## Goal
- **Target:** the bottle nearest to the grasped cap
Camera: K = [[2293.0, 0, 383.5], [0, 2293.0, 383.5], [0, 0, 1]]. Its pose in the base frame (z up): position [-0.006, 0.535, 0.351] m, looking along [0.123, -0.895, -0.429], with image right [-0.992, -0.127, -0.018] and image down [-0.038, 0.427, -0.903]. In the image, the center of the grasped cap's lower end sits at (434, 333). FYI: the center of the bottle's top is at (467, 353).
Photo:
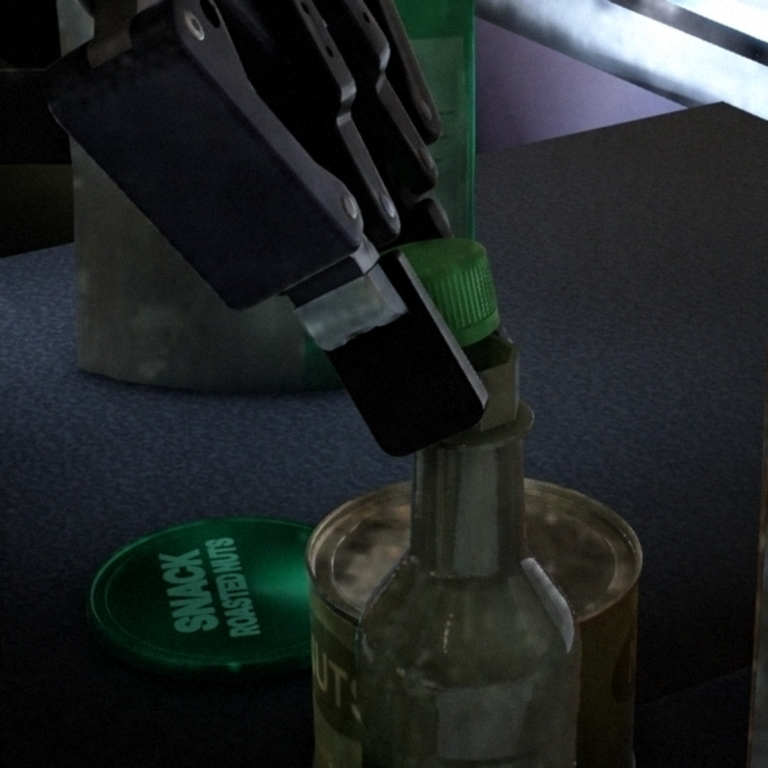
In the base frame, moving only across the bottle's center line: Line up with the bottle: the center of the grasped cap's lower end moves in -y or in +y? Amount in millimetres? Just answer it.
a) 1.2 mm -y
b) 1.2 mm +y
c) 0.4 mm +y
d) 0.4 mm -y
b

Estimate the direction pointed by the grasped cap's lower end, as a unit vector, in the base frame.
[-0.19, 0.08, -0.98]

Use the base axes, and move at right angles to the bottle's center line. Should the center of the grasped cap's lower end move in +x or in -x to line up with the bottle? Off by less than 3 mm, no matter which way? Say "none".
-x

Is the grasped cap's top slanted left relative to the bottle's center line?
Yes

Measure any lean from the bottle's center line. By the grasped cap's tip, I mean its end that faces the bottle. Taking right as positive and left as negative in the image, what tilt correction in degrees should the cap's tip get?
-10°

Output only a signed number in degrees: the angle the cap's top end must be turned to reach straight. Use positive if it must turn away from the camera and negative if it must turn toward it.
-6

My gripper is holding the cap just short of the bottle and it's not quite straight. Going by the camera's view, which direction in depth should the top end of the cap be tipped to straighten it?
Toward the camera

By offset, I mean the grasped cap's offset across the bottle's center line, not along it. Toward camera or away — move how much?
1.9 mm toward the camera.

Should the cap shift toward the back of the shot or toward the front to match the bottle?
Toward the front

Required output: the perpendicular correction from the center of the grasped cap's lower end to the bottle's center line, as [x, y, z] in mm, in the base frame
[-6.6, 1.2, 0.0]

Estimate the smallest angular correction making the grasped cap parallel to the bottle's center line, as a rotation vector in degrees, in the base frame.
[-5, -11, 0]
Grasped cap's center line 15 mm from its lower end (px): (420, 261)
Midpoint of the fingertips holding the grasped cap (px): (460, 401)
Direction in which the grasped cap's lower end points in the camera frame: [0.19, 0.93, 0.32]
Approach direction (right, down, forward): [0.02, 0.90, 0.43]
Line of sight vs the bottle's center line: 65°
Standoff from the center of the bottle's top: 3.4 mm
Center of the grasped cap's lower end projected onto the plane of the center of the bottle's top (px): (434, 349)
